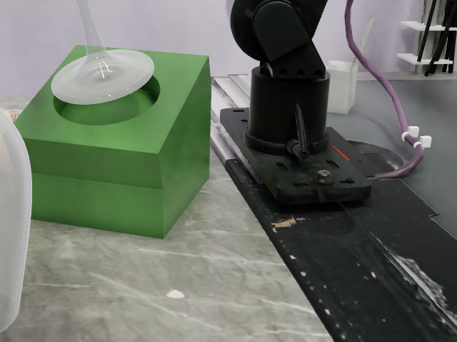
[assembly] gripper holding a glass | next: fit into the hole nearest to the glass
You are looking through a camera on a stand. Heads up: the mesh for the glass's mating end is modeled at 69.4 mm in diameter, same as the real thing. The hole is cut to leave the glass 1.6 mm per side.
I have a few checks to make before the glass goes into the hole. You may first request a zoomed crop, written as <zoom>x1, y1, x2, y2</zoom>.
<zoom>20, 0, 200, 180</zoom>
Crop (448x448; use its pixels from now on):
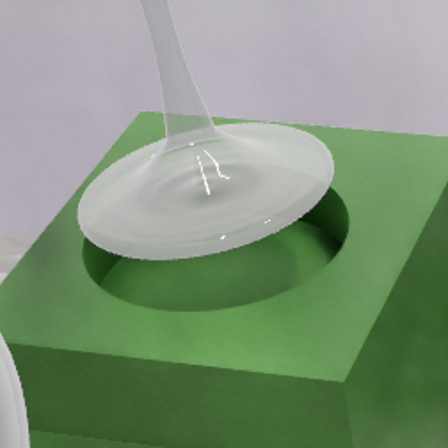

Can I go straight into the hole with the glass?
Not yet. Swing the glass's back end 4.3° right and 5.2° closer to the camera, pivoting on its leading end. Then slide it straight in.
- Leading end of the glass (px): [208, 196]
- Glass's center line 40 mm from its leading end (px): [170, 59]
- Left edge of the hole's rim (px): [82, 256]
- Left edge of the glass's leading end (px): [81, 226]
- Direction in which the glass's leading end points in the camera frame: [0.14, 0.80, 0.58]
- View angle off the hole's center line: 57.6°
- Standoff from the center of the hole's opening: 12 mm
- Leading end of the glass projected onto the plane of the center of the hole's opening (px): [215, 232]
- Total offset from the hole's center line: 1 mm
